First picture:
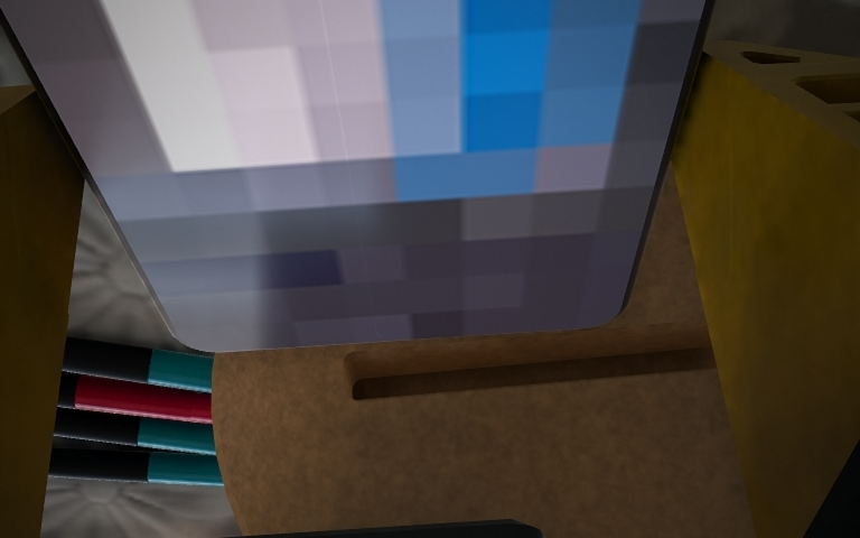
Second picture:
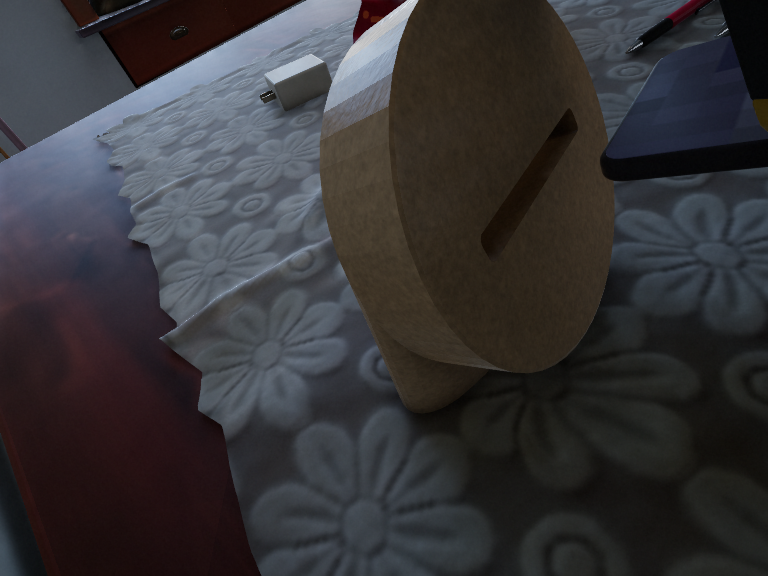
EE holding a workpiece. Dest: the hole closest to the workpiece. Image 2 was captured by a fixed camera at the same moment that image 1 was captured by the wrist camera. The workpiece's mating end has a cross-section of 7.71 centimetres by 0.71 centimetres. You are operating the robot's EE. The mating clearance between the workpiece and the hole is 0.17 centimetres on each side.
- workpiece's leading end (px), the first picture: (401, 328)
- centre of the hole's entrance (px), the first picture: (546, 358)
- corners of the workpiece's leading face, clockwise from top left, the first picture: (202, 324), (597, 299), (603, 331), (199, 357)
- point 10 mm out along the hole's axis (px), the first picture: (549, 339)
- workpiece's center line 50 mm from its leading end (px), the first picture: (379, 142)
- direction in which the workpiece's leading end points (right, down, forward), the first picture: [0.03, 0.54, 0.84]
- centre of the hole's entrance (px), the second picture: (535, 176)
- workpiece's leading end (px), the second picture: (630, 112)
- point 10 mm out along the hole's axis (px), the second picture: (564, 169)
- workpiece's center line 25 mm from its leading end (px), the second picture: (726, 92)
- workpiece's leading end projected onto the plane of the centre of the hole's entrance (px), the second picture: (562, 132)
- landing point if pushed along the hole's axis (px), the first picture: (409, 374)
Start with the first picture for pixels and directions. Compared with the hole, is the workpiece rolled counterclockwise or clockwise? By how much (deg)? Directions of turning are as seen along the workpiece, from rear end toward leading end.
clockwise, 1°
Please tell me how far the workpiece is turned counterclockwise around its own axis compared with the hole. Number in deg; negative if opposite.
-1
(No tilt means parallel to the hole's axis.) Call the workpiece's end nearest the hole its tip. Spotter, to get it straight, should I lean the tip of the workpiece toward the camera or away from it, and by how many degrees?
Away from the camera, 6°
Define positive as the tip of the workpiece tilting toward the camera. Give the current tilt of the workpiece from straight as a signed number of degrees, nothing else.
6
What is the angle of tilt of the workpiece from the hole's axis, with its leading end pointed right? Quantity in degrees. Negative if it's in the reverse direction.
0
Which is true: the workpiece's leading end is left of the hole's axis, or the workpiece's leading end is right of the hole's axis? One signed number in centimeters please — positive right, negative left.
-2.69
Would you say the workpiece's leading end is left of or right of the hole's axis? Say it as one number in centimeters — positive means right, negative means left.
-2.69
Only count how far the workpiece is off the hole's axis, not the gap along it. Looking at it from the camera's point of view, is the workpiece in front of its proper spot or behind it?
front
